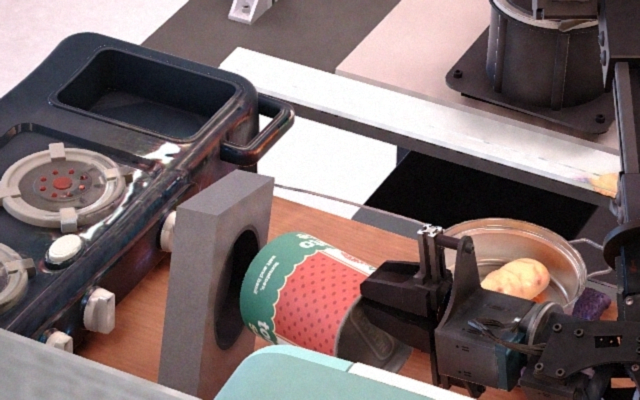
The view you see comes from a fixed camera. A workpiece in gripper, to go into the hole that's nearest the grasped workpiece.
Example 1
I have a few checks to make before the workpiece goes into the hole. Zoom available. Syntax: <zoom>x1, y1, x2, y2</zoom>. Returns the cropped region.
<zoom>150, 80, 470, 400</zoom>
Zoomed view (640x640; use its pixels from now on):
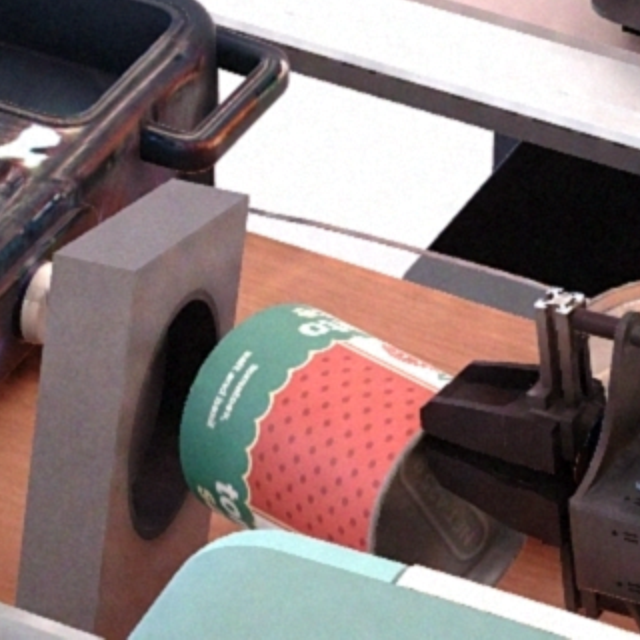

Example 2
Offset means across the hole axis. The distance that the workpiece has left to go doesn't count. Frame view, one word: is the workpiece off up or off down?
up

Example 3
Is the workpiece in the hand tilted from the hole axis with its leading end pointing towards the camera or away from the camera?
Away

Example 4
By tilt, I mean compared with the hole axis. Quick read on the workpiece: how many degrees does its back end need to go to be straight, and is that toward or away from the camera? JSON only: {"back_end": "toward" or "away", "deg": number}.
{"back_end": "away", "deg": 26}

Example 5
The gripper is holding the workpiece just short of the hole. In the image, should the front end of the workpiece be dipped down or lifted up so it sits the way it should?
down

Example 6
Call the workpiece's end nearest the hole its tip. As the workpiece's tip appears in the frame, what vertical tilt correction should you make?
Tip tilted down

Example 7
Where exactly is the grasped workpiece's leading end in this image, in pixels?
[263, 409]

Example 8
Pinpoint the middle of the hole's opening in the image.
[175, 414]

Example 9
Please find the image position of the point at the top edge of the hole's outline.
[201, 299]

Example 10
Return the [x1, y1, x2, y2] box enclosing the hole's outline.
[131, 299, 217, 529]

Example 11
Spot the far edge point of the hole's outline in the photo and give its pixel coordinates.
[208, 421]

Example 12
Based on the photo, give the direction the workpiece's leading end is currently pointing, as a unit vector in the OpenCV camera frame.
[-0.67, -0.32, 0.67]

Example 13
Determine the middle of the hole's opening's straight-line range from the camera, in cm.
136.8 cm

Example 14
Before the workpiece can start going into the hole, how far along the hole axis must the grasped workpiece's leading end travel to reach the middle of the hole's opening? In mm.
26.1 mm

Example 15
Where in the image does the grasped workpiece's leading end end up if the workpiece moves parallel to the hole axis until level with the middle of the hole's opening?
[179, 390]
